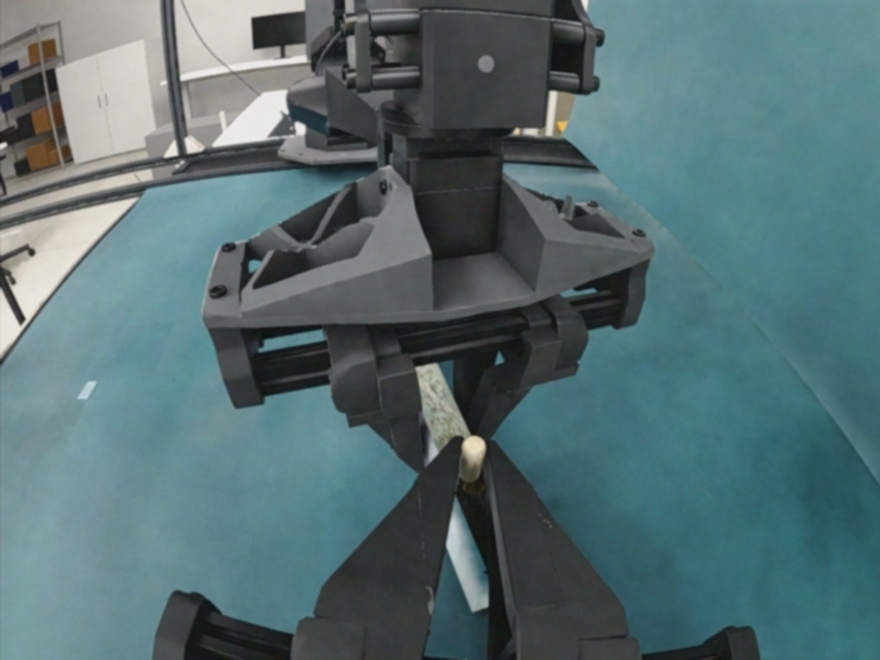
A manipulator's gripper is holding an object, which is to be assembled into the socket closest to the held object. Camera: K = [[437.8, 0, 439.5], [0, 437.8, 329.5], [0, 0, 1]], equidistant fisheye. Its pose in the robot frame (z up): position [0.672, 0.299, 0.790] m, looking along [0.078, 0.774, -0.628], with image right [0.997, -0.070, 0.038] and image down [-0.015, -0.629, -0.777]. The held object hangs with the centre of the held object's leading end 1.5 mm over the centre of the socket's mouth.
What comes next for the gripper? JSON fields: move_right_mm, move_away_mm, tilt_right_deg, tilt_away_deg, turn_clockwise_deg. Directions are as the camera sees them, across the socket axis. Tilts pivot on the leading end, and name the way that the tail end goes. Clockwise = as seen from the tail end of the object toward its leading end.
{"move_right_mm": 2.9, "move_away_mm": -3.8, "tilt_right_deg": -1, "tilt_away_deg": 7, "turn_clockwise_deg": 0}
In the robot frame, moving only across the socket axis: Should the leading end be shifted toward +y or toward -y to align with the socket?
-y
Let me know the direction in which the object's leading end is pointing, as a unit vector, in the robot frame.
[0.01, 0.12, -0.99]
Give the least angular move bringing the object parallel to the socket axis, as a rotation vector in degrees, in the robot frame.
[-7, 1, 0]
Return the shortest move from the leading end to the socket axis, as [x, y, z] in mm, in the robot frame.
[1.8, -4.4, 0.0]
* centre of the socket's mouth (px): (473, 486)
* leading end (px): (468, 474)
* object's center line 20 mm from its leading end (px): (473, 450)
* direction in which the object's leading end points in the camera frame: [-0.03, 0.69, 0.72]
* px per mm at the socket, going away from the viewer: 2.2
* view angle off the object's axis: 26 degrees
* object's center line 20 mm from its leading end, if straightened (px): (473, 444)
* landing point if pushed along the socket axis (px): (467, 476)
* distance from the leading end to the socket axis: 4.7 mm
